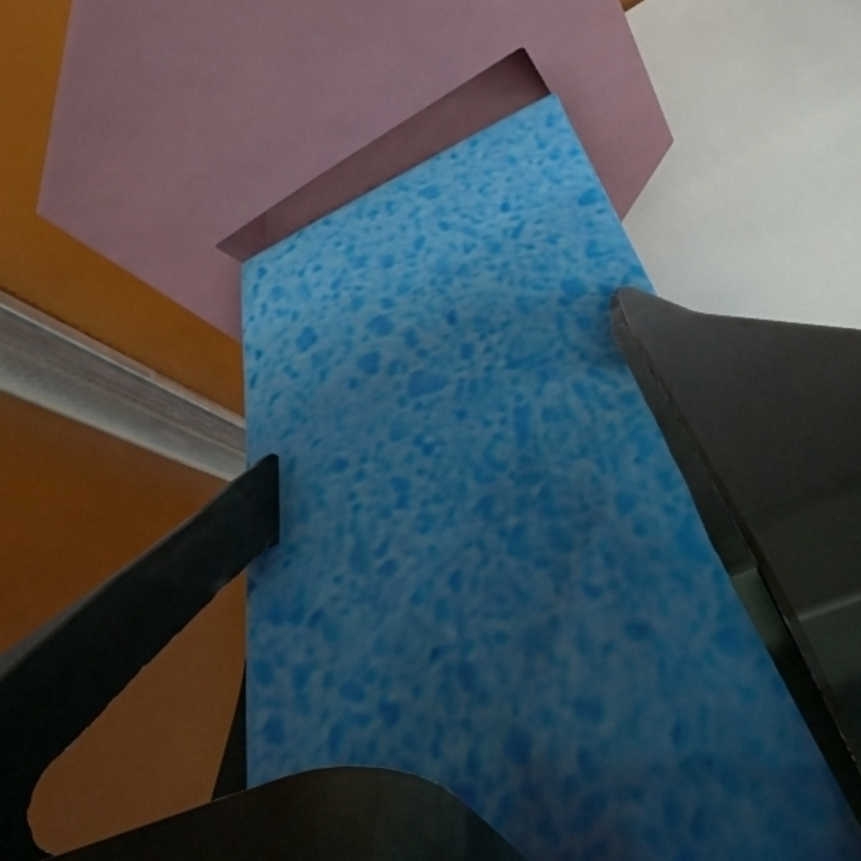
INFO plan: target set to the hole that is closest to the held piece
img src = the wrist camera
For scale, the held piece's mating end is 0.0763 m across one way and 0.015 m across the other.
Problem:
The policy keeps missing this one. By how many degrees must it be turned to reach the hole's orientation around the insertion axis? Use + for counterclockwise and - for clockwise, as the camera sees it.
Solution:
2°

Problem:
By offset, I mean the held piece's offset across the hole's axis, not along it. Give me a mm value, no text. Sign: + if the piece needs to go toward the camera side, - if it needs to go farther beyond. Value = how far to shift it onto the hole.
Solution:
5.7

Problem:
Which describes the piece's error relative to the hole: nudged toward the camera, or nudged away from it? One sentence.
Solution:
It's nudged away from the camera.

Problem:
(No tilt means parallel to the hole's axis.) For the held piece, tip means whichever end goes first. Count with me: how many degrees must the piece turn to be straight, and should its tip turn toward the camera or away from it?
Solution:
3 degrees, away from the camera.

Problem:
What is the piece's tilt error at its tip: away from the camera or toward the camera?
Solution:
The tip is off by 3° toward the camera.

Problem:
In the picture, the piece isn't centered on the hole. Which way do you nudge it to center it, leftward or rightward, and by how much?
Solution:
Leftward, 3.8 mm

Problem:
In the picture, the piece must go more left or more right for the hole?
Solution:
More left
